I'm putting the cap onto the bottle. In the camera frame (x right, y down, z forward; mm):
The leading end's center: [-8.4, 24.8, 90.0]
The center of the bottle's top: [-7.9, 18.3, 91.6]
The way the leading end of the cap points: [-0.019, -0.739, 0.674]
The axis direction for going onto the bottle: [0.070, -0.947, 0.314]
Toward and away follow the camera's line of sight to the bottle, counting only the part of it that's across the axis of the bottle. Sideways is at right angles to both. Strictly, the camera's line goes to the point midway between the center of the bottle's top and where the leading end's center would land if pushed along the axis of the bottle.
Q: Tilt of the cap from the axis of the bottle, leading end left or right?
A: Left
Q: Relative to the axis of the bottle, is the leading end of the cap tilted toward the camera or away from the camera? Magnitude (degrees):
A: 24.4° away
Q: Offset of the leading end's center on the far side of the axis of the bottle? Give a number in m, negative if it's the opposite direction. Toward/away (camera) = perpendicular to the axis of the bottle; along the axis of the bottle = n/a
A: +0.0005
